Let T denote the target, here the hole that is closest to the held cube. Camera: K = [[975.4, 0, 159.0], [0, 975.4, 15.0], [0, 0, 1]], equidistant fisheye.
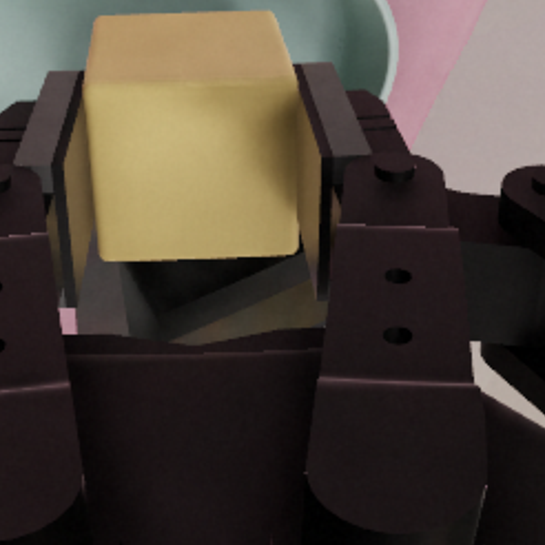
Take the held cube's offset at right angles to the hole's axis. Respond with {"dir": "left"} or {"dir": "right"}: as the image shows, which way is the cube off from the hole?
{"dir": "right"}
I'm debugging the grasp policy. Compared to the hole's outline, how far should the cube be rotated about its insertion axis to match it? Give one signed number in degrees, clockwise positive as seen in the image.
-7°
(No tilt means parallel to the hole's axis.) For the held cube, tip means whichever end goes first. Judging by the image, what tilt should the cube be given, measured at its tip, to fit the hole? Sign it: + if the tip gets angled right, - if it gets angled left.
22°
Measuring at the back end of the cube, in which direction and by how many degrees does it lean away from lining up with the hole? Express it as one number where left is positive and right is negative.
-22°
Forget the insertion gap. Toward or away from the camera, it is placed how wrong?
Too much toward the camera
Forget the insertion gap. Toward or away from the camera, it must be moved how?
Away from the camera
